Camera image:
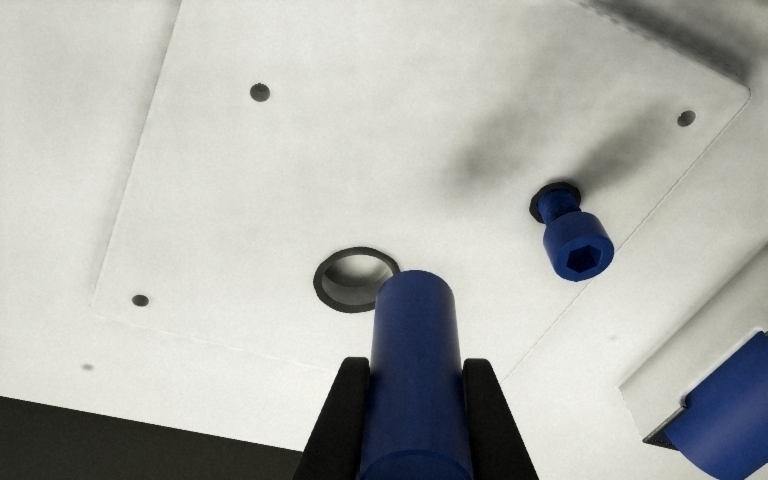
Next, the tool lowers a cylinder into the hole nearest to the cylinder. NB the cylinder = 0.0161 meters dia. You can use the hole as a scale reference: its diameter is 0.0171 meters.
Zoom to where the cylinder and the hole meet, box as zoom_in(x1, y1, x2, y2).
zoom_in(190, 40, 630, 480)
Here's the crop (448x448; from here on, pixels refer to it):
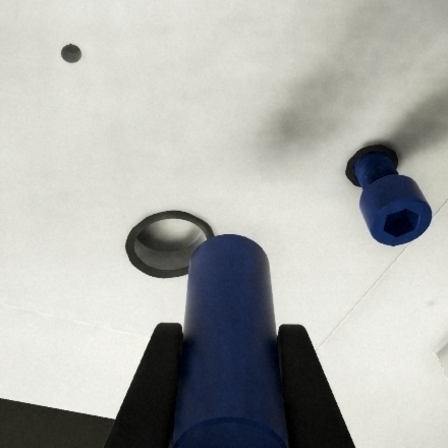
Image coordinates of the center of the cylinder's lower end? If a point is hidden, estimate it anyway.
(229, 267)
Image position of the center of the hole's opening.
(170, 246)
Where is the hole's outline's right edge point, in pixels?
(207, 241)
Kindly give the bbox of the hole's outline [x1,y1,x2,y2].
[134, 218, 207, 272]
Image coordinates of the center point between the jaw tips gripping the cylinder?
(220, 332)
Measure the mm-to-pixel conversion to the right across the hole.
4.3
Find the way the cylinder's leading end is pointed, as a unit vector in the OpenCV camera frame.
[0.04, -0.46, 0.89]
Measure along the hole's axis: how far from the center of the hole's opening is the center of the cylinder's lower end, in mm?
20.6 mm
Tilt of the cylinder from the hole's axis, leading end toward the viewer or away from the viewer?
Away
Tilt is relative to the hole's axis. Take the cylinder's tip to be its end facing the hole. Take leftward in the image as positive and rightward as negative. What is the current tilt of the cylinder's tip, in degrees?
-7°
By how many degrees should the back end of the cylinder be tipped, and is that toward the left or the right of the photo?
7°, toward the right.
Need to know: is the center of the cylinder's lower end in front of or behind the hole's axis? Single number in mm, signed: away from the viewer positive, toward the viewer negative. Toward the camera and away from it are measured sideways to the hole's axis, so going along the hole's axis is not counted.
-11.1
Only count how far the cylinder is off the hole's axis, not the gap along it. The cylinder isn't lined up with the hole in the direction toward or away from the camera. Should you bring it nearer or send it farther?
Farther
